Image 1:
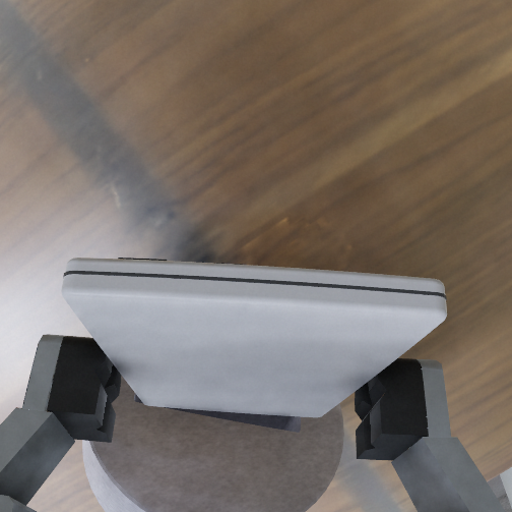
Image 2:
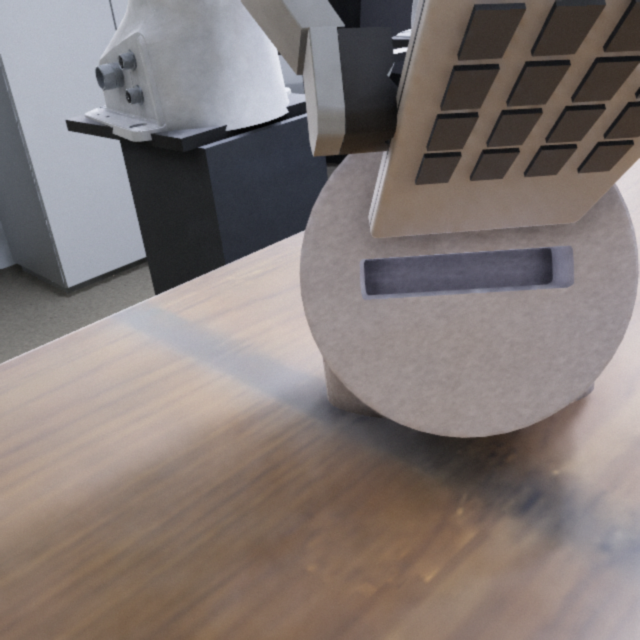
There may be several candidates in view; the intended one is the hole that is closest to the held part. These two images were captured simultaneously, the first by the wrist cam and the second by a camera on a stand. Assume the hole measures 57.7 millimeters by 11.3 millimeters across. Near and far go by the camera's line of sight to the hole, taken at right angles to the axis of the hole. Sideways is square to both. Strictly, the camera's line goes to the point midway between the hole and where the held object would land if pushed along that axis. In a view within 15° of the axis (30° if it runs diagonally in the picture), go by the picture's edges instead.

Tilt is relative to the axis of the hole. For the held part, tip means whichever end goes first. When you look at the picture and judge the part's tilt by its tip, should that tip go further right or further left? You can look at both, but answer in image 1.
The tip should go further left.
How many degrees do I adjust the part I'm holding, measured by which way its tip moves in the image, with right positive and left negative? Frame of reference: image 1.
-3°
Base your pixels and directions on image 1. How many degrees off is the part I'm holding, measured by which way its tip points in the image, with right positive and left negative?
3°
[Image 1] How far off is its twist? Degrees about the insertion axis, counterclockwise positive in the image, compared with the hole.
+3
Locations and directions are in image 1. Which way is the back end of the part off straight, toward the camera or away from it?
Toward the camera, by 22°.
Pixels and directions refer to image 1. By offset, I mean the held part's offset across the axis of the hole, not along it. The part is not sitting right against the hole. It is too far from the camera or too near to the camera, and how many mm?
Too near to the camera, by 12.5 mm.
